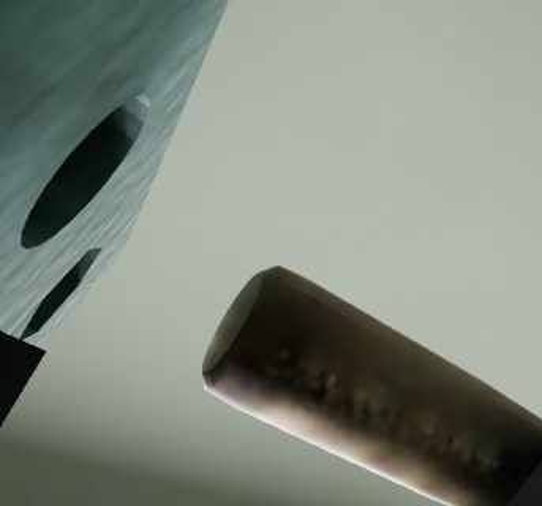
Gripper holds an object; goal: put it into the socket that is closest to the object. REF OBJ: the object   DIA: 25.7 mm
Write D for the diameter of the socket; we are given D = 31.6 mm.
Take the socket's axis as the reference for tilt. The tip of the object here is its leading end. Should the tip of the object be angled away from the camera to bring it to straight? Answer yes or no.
yes
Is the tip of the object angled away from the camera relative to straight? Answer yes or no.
no
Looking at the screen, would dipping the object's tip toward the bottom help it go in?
No
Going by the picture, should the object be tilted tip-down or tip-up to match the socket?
tip-up
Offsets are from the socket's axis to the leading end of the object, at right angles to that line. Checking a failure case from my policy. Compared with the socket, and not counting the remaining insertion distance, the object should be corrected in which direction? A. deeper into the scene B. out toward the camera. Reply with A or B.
A
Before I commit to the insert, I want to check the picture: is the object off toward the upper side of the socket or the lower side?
It's off toward the lower side in the picture.
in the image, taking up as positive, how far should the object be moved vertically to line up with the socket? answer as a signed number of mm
+7.7 mm
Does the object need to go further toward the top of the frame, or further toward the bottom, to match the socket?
Further toward the top
